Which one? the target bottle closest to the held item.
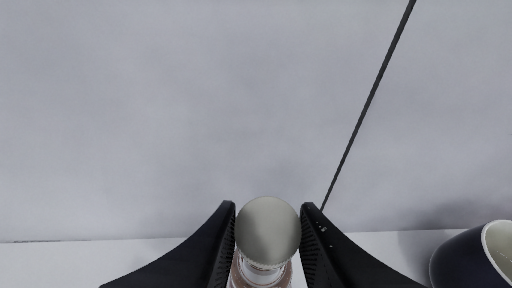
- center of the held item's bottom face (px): [266, 235]
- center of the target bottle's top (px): [263, 249]
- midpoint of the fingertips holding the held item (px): [267, 215]
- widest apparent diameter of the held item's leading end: 66 px
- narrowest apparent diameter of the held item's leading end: 62 px
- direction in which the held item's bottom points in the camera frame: [0.00, 0.55, 0.84]
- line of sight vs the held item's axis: 13°
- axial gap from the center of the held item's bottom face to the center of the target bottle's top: 9 mm
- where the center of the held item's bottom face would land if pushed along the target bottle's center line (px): [265, 242]
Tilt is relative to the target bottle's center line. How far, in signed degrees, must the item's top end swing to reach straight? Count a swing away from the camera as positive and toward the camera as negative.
+12°
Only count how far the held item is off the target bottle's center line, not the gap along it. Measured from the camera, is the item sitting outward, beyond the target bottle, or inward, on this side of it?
Outward
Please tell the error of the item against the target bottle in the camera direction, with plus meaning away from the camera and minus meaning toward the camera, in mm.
+4 mm
